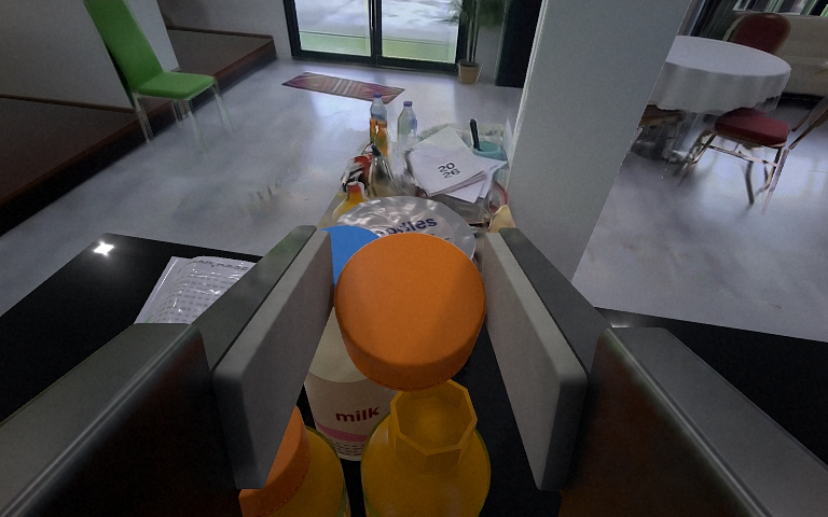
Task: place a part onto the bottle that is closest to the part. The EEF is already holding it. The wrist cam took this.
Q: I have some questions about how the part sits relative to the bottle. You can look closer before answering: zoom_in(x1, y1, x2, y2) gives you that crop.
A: zoom_in(210, 170, 540, 500)
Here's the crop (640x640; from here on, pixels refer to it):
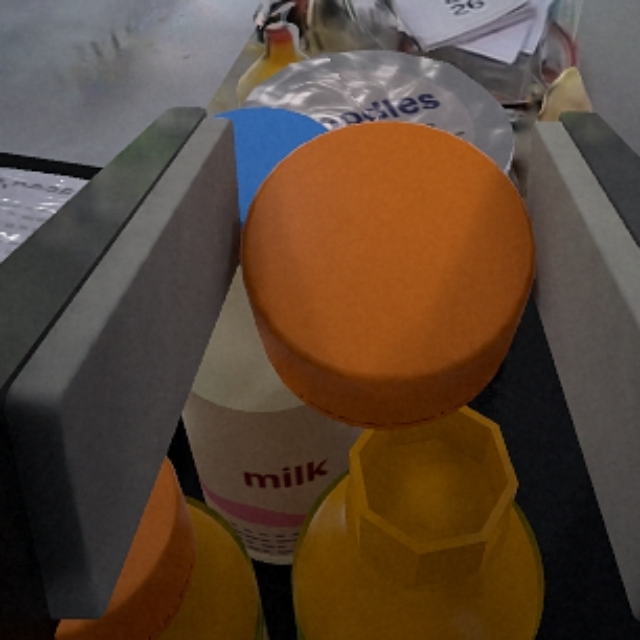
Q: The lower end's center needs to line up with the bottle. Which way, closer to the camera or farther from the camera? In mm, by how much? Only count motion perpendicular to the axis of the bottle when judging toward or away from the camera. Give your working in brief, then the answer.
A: Lower end at [386, 300], bottle at [432, 467]
Gap along the axis ≈ 39.0 mm
Pushed straight on, it lands at [379, 454]
Its miss has a component of 6.7 px farther from the camera
Scale that way ≈ 5.93 px/mm
Offset = 6.7 / 5.93 = 1.1 mm
Answer: 1.1 mm closer
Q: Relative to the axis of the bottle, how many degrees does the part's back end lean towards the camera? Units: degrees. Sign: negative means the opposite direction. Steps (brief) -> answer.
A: Lower end at [386, 300]
10 mm back along its center line: [387, 266]
If it were straight, that would be at [389, 246]
The difference has a component of 17.6 px closer to the camera
At about 6.42 px/mm, that's 17.6 / 6.42 = 2.7 mm
Its back end leans asin(2.7 / 10) = 16° that way, so its lower end points farther from the camera
Answer: 16
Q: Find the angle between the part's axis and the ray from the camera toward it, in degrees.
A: 23
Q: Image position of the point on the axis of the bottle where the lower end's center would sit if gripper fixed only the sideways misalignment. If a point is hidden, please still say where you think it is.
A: [454, 314]
